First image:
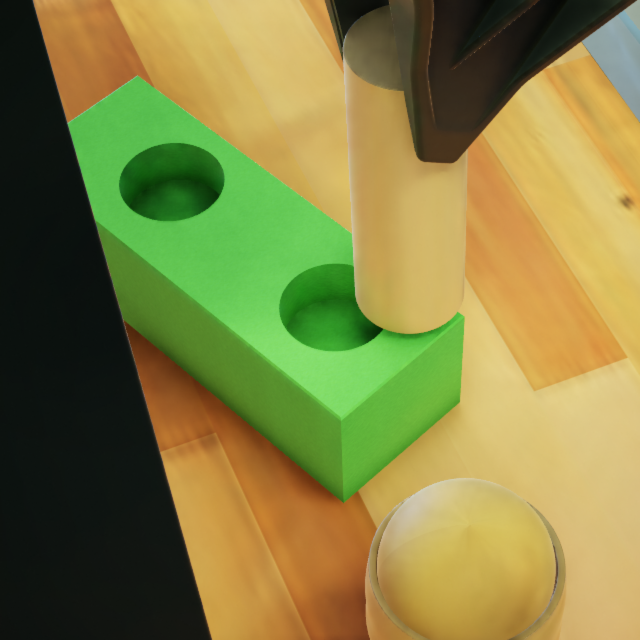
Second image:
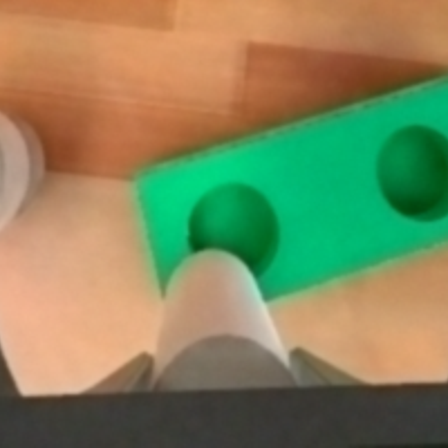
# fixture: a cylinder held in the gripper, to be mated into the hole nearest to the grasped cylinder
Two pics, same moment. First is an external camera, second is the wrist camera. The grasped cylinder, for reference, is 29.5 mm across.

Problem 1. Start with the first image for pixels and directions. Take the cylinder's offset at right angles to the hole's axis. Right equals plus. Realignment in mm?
-20.2 mm

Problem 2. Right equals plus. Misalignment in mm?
20.2 mm

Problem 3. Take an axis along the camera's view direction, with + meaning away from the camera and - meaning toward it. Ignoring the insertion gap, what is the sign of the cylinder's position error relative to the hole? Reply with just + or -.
+

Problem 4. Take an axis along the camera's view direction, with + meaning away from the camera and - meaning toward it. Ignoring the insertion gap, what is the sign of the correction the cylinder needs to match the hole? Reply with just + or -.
-
